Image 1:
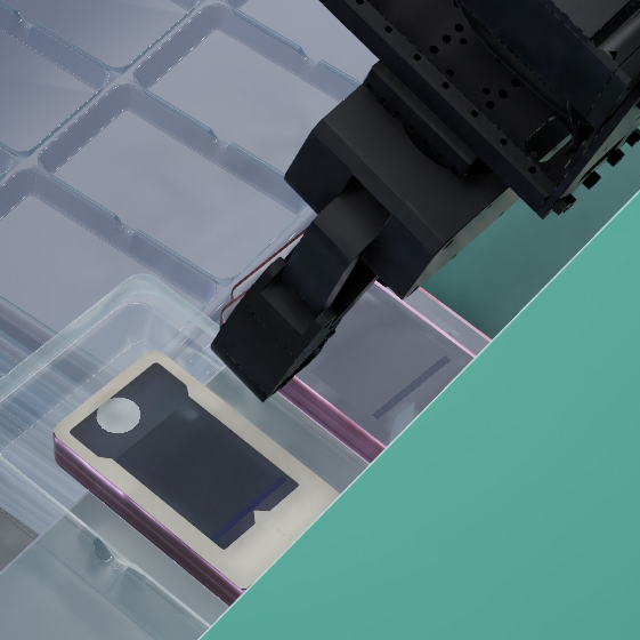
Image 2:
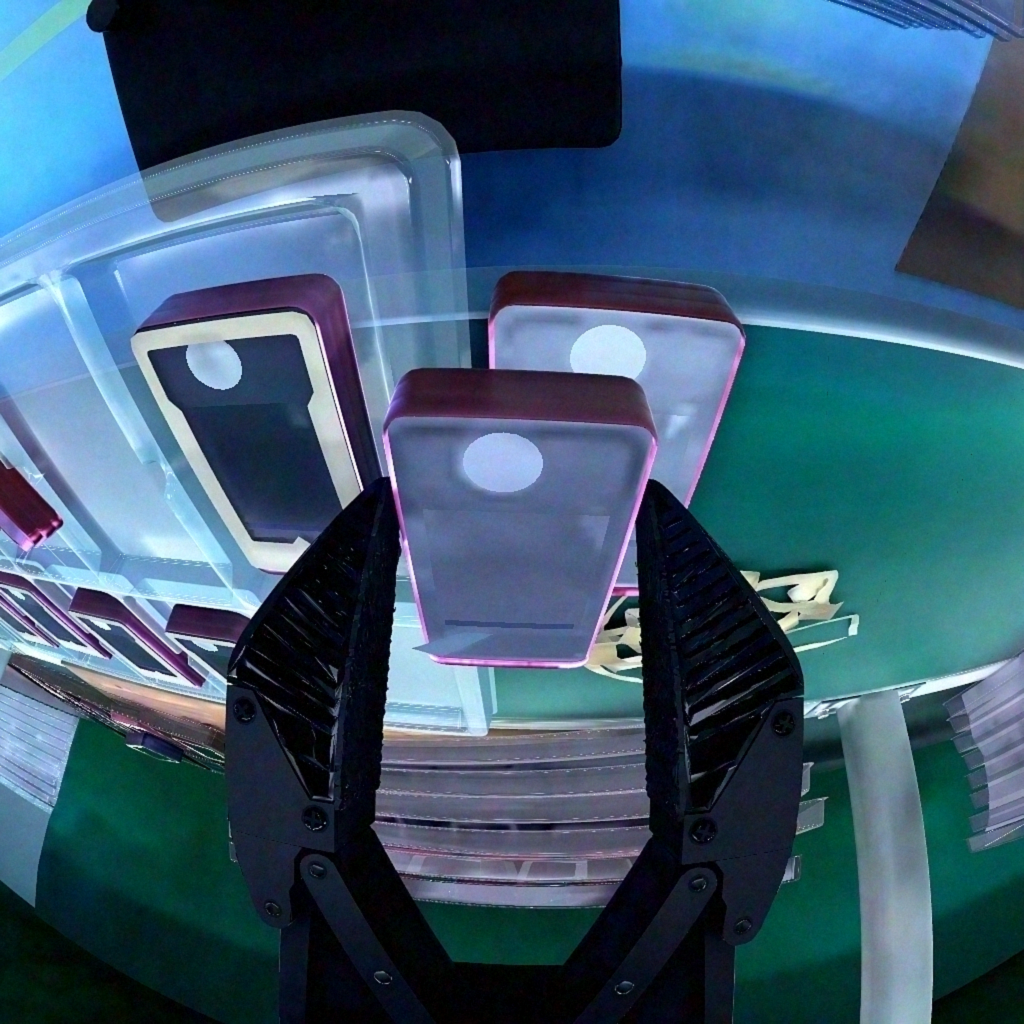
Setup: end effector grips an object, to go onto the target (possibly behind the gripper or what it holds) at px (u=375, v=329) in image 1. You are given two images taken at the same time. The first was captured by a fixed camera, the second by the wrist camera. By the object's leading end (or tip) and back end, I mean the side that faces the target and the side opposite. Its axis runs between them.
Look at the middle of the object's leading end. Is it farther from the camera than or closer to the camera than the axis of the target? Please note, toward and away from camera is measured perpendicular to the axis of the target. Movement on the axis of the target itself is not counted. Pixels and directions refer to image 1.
Closer
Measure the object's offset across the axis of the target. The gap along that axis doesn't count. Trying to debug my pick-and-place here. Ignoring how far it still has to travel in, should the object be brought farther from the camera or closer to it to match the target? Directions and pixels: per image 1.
Farther
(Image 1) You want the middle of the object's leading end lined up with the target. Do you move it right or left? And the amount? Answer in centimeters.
Right, 0.05 cm
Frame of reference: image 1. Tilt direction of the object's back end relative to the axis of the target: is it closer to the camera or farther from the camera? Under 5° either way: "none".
none
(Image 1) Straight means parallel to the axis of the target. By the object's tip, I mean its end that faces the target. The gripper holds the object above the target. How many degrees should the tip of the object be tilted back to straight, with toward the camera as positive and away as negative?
-2°
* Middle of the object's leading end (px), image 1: (372,385)
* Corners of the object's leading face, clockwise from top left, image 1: (213,344), (317,265), (533,427), (430,514)
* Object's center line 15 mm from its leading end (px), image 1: (372,359)
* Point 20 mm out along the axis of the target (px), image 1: (377,295)
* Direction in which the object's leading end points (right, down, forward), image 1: [-0.06, 0.65, 0.76]
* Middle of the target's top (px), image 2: (596,491)
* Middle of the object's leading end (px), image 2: (513,538)
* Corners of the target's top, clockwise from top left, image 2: (492,298), (760,327), (648,597), (491,591)
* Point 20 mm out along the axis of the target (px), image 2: (602,555)
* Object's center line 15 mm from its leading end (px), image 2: (512,583)
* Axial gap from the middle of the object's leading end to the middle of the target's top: 0.25 cm
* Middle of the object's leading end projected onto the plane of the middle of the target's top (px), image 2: (514,531)
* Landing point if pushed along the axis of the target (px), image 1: (372,389)
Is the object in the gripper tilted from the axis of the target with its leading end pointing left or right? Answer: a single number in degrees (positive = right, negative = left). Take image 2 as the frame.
-1
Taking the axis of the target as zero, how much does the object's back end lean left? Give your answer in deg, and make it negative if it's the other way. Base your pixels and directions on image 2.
-1
